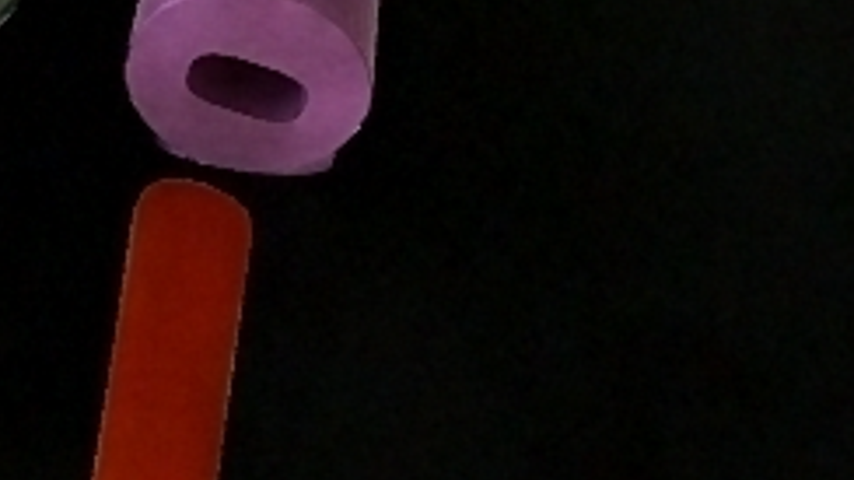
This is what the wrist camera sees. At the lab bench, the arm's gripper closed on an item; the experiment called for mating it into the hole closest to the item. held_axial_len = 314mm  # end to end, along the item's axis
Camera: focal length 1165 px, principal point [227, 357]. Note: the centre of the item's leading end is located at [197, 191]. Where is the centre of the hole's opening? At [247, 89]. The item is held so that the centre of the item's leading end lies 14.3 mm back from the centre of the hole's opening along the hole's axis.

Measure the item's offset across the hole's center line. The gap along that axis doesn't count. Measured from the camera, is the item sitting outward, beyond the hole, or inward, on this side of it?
Outward
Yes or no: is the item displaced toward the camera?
No
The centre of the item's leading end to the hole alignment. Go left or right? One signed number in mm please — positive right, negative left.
4.5
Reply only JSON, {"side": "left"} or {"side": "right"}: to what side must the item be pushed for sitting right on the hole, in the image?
{"side": "right"}
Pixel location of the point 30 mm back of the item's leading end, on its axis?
[169, 374]
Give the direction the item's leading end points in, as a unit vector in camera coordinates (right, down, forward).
[0.10, -0.85, 0.52]
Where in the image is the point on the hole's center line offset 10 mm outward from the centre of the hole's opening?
[239, 141]
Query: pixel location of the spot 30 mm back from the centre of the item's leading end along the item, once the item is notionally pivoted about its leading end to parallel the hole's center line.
[165, 372]
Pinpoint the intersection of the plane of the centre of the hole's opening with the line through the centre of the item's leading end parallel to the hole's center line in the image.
[210, 117]
